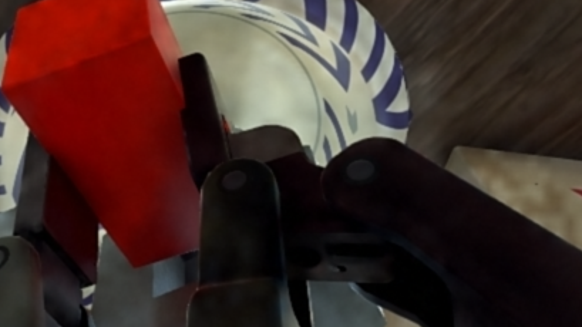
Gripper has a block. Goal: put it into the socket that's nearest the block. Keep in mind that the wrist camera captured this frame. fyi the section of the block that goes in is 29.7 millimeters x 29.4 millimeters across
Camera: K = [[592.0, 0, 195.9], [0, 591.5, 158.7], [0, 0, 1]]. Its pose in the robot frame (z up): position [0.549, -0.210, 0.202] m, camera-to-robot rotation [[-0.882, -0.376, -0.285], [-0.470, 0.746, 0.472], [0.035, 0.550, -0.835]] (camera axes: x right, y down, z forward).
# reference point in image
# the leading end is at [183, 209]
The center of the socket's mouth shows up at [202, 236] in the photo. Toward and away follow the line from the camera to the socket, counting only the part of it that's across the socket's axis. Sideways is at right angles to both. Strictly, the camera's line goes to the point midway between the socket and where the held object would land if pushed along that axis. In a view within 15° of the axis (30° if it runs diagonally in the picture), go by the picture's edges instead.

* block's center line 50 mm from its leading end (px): [98, 60]
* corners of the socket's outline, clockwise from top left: [154, 222], [248, 181], [261, 254], [151, 299]
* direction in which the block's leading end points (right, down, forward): [0.33, 0.67, 0.67]
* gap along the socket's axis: 0.94 cm
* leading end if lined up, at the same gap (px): [185, 212]
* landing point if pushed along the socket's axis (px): [200, 233]
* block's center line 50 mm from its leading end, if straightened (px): [73, 52]
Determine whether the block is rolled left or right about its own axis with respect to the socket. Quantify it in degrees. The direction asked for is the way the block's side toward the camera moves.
0 deg
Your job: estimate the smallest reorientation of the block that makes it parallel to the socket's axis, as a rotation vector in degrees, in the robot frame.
[6, 9, 8]
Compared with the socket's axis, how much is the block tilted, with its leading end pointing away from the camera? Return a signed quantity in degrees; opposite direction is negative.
13
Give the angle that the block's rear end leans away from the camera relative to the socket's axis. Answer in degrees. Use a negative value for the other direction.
-13
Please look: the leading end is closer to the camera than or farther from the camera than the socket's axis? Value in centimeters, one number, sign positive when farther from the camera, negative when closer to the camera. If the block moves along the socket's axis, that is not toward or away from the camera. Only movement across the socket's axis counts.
0.18
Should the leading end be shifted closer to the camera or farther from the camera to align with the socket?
closer
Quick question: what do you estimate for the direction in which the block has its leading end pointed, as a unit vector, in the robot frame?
[-0.73, 0.66, -0.18]
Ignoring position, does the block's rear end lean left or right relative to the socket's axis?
right
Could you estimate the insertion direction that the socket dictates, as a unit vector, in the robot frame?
[-0.83, 0.56, 0.00]
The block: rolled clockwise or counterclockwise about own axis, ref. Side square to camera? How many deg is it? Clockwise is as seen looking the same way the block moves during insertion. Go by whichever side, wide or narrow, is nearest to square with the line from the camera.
clockwise, 17 deg
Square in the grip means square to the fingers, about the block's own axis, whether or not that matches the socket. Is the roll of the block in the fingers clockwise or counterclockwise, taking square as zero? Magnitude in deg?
clockwise, 1 deg
